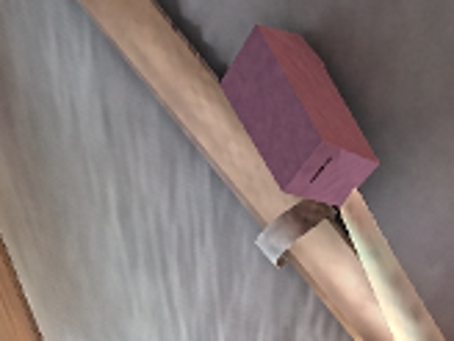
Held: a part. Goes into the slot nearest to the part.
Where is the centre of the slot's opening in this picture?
(320, 170)

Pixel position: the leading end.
(347, 198)

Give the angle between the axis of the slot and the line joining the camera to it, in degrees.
60

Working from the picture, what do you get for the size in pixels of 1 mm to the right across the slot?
2.4

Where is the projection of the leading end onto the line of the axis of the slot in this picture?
(338, 200)

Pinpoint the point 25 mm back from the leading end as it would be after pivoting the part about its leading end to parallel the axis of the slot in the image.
(377, 249)

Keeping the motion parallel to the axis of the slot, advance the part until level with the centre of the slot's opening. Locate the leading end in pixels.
(330, 169)

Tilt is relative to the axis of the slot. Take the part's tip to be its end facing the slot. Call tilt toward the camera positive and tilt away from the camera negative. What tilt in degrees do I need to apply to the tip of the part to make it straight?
+30°

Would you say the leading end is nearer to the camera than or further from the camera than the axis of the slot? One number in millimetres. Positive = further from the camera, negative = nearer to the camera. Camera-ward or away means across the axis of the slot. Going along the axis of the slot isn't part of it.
3.4

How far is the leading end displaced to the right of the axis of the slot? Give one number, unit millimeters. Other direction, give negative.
3.8

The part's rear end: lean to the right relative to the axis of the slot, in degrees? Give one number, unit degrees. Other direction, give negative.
-2

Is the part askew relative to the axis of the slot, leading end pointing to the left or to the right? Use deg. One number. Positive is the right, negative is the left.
2
